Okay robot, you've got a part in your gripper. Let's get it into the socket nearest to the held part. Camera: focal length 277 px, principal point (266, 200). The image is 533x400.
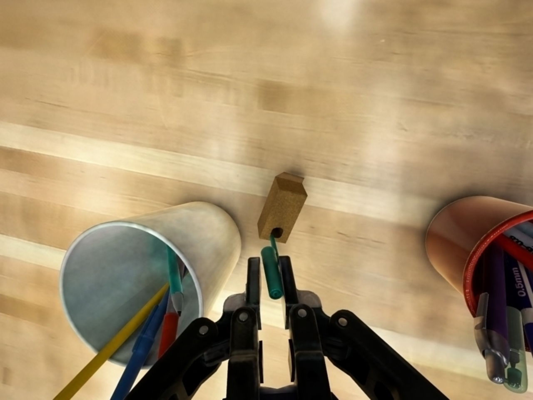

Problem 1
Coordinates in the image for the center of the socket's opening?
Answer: (276, 232)
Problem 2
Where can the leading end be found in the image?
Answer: (271, 235)
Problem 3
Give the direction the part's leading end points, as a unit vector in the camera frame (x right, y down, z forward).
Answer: [-0.09, -0.41, 0.91]
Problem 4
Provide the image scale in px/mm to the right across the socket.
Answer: 1.3
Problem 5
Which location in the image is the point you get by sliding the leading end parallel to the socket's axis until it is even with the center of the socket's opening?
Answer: (271, 234)
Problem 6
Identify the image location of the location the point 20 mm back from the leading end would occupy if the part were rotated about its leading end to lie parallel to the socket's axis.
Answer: (274, 254)
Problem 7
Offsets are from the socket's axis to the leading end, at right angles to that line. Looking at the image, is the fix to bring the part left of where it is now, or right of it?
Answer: The fix is to bring it right.
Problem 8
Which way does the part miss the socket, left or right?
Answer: left
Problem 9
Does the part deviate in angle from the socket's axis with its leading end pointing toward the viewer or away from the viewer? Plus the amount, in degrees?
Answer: 7 degrees away
